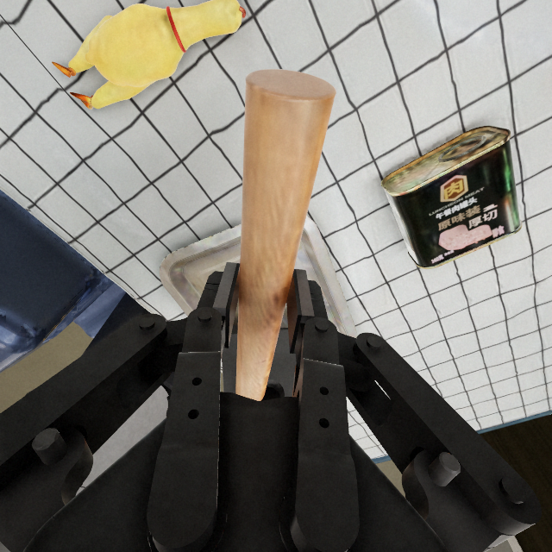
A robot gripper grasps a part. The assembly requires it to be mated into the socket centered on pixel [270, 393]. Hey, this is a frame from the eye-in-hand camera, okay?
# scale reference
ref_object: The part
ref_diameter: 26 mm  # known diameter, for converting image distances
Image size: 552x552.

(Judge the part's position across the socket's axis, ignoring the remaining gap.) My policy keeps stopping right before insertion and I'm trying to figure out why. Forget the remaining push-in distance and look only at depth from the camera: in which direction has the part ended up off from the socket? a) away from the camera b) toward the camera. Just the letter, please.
b

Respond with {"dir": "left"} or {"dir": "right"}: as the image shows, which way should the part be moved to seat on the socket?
{"dir": "right"}

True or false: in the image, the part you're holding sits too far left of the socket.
True
